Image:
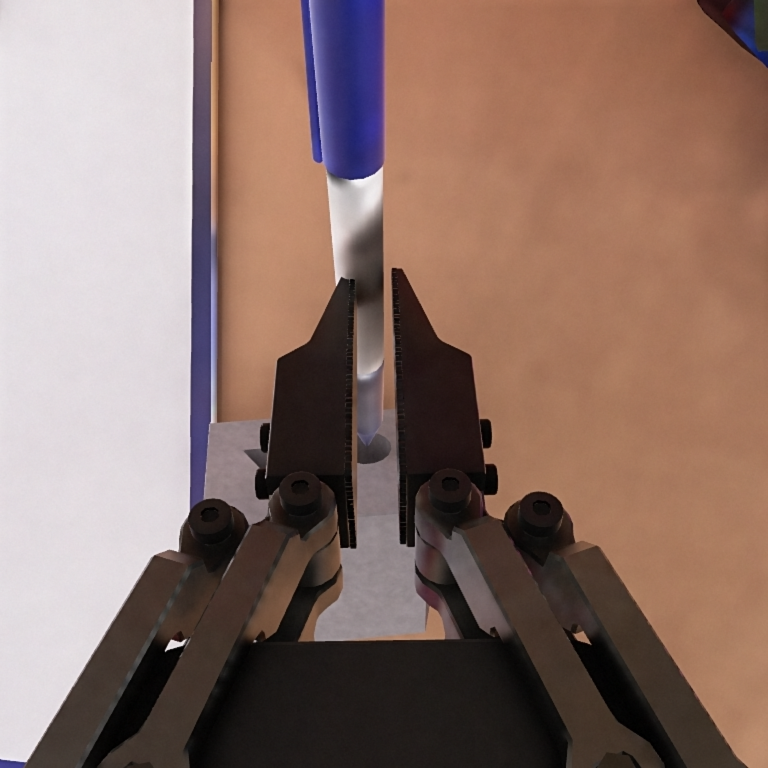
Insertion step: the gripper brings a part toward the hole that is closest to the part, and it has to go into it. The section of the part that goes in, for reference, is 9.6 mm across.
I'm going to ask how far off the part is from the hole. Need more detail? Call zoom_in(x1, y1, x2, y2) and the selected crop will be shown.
zoom_in(280, 320, 470, 510)
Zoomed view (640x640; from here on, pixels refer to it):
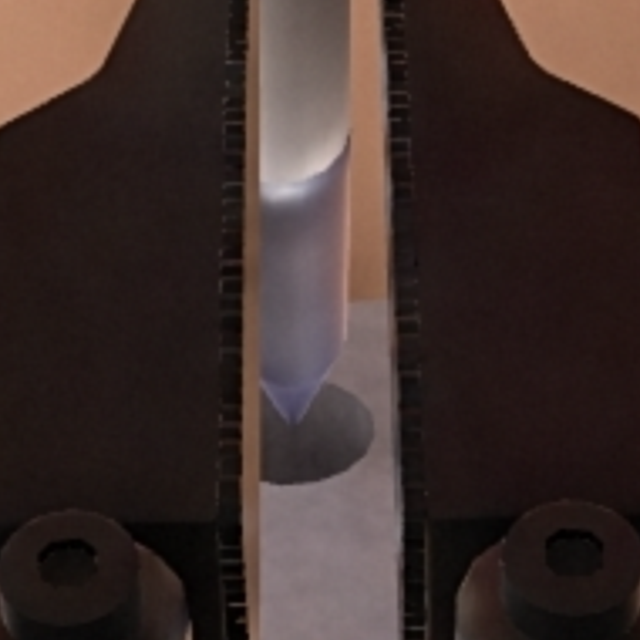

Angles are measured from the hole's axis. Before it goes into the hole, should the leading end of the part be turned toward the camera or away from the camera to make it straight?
toward

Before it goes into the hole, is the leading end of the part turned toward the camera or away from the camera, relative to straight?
away

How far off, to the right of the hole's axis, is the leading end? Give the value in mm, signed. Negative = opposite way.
0.3

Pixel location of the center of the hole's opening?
(290, 430)

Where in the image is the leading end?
(293, 416)

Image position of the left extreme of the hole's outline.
(204, 433)

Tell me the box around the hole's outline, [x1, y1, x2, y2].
[206, 378, 374, 484]

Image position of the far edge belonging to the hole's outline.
(288, 377)

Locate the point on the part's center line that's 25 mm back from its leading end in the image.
(286, 274)

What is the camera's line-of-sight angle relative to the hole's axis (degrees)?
51

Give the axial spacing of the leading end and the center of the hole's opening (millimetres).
1.5

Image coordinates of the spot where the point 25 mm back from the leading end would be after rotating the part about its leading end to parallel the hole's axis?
(284, 169)

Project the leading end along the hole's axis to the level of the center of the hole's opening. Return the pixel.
(293, 430)

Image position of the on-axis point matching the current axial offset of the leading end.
(289, 416)
